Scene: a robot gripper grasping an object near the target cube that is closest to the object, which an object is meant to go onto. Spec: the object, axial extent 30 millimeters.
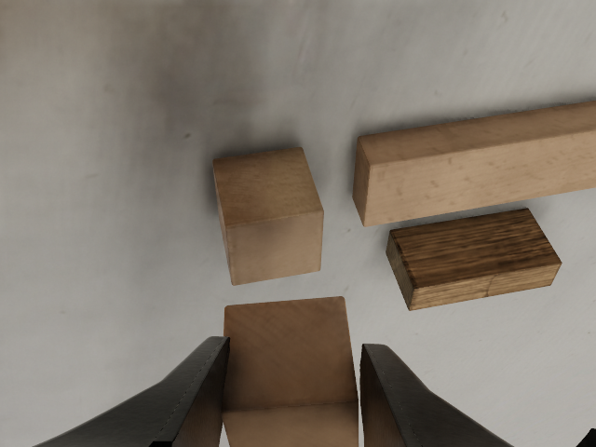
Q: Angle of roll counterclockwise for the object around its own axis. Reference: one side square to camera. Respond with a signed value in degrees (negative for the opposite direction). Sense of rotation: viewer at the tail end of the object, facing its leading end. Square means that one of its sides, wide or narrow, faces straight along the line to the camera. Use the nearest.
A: 3
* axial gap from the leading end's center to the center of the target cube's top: 3.78 cm
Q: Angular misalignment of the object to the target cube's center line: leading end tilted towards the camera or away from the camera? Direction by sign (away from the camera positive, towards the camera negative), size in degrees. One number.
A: 7
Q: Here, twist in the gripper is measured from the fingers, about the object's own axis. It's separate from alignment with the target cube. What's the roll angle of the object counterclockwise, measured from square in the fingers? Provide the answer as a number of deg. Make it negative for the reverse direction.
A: 5
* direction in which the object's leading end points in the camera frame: [-0.05, -0.67, 0.74]
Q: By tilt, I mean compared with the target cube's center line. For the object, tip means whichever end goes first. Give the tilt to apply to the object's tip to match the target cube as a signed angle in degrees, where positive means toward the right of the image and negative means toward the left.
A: -9°
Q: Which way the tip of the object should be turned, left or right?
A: It should be turned to the left.
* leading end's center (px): (288, 336)
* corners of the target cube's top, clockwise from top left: (224, 227), (325, 211), (321, 272), (231, 287)
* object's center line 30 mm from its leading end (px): (294, 442)
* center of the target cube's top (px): (276, 251)
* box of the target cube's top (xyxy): [224, 211, 325, 287]
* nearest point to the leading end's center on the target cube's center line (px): (303, 355)
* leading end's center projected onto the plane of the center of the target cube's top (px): (262, 229)
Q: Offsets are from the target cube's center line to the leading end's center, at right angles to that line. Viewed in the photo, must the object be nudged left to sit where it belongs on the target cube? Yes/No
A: No
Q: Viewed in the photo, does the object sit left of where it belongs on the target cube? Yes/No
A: Yes
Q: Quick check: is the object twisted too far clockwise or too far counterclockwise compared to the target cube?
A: counterclockwise
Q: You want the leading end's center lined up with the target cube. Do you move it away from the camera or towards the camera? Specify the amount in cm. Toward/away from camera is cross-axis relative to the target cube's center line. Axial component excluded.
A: away, 1.18 cm
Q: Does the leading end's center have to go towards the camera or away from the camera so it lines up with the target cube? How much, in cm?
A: away, 1.18 cm
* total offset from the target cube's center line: 1.20 cm
